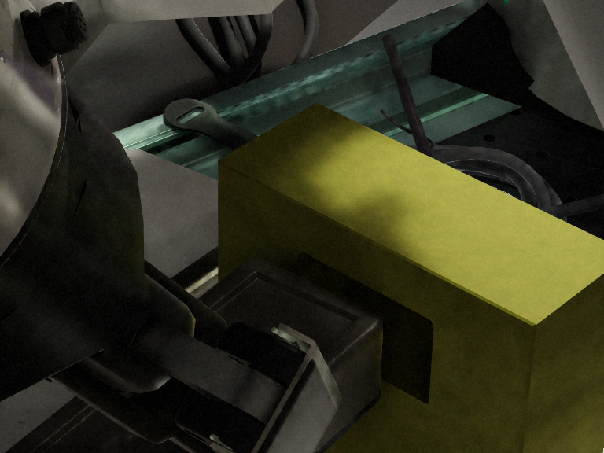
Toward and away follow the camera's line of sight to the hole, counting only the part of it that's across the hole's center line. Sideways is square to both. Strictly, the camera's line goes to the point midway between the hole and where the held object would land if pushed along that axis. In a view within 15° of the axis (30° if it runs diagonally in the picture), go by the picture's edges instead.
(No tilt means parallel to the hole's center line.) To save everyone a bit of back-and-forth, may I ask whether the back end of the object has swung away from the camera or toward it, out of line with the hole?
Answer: Toward

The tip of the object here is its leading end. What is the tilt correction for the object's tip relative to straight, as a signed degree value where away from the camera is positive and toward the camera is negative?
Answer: -2°

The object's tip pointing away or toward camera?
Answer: away

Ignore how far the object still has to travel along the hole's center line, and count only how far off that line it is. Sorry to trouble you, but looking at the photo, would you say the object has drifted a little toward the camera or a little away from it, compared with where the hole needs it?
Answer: away

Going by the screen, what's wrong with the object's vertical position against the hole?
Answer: It's high

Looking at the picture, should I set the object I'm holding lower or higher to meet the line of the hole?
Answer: lower

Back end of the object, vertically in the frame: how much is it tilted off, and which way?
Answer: 5°, down

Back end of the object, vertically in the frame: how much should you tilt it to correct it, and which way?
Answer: 5°, up
